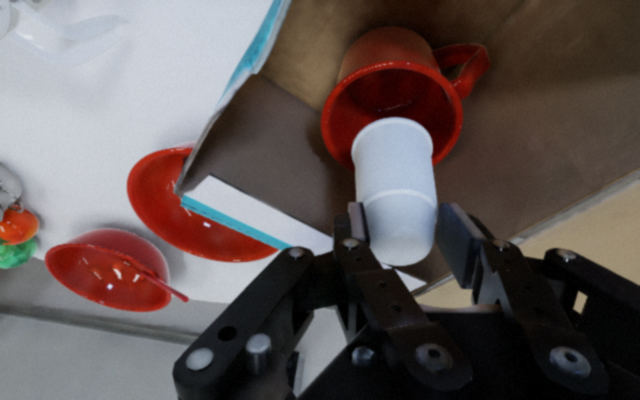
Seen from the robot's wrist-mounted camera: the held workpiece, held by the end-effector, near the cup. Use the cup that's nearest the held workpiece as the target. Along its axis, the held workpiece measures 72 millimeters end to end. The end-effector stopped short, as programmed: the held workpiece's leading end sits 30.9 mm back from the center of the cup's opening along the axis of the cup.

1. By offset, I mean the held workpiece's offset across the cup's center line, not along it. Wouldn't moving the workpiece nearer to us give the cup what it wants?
No
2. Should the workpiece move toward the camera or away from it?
away
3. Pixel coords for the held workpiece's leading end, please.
(391, 149)
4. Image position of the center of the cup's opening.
(389, 129)
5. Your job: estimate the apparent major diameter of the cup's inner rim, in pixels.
130
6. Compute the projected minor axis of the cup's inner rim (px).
107
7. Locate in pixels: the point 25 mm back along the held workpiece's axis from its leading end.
(393, 179)
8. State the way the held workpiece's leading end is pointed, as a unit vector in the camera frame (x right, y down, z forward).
[0.08, -0.73, 0.68]
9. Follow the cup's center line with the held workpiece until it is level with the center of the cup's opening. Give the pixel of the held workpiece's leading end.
(389, 119)
